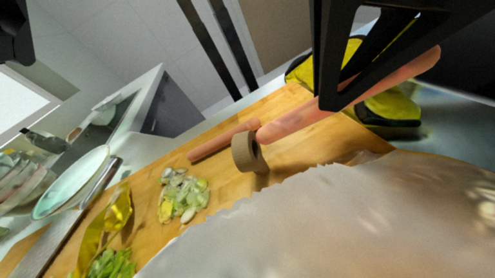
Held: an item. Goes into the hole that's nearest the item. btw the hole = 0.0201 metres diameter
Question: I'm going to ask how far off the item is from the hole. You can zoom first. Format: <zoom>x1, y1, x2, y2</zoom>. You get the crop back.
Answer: <zoom>230, 80, 330, 180</zoom>
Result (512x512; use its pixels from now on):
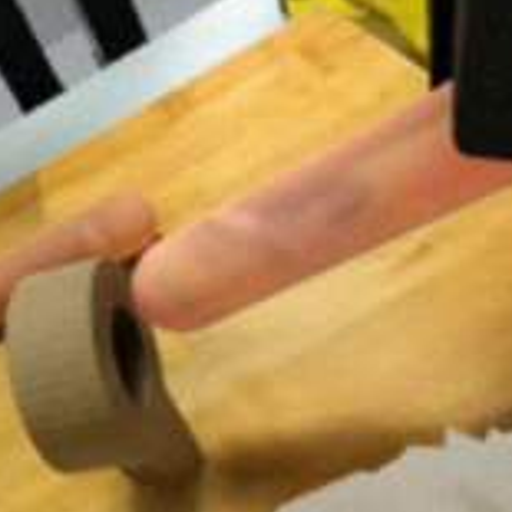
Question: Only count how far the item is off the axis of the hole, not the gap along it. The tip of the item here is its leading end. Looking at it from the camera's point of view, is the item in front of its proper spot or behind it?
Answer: behind
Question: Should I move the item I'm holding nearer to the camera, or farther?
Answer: I should move it nearer.
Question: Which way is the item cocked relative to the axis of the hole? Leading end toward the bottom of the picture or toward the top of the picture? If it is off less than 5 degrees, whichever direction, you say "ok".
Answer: down
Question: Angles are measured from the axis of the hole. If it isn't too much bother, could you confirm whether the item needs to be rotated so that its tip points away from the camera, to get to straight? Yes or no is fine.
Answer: No
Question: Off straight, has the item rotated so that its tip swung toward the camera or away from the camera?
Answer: Away from the camera
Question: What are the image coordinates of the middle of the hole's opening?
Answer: (131, 356)
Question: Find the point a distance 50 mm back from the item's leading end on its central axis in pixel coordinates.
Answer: (386, 181)
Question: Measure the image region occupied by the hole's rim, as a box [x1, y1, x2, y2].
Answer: [111, 304, 150, 409]
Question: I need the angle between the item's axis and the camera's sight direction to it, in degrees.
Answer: 64 degrees
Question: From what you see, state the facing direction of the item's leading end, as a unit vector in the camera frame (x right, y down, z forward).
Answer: [-0.77, 0.41, 0.48]
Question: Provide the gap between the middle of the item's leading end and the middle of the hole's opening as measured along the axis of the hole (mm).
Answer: 2 mm
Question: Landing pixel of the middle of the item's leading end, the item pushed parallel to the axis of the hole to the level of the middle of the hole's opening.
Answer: (131, 307)
